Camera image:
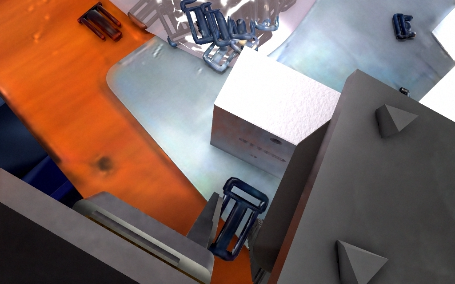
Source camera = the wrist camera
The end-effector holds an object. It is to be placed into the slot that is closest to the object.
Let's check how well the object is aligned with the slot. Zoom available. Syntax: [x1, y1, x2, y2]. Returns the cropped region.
[180, 84, 380, 284]
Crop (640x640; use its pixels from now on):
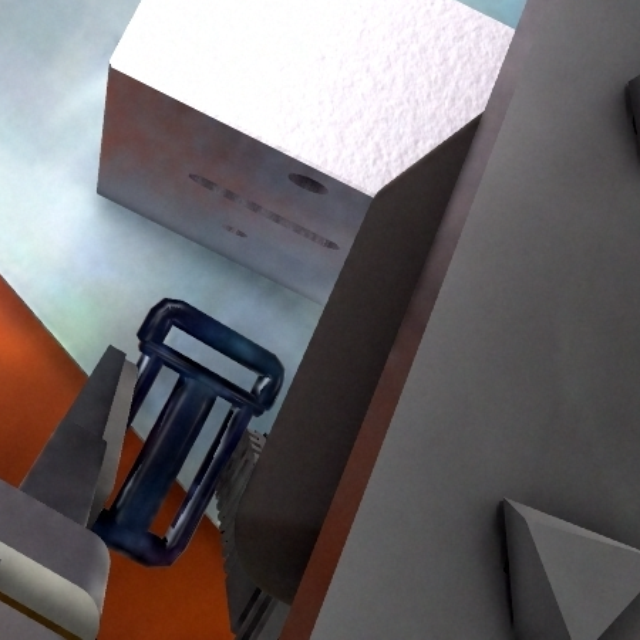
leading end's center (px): [228, 327]
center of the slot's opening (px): [263, 212]
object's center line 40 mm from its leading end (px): [122, 528]
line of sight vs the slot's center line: 77 degrees
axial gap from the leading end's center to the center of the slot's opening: 22 mm
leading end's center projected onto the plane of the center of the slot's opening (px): [276, 223]
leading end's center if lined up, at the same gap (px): [214, 318]
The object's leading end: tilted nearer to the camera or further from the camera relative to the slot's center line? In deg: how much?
0 degrees
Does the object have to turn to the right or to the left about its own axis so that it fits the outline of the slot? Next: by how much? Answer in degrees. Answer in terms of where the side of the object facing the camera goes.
left, 11 degrees
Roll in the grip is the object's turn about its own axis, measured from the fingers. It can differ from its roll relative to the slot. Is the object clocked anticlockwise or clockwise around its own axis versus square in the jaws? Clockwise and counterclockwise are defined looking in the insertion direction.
clockwise
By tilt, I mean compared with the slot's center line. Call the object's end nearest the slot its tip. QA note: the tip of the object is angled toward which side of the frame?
Right
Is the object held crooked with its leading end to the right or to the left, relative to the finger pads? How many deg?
0 degrees
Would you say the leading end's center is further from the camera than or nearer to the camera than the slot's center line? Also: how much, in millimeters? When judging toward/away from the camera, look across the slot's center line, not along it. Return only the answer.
further, 4 mm
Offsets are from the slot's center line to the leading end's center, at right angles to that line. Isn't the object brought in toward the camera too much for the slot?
No
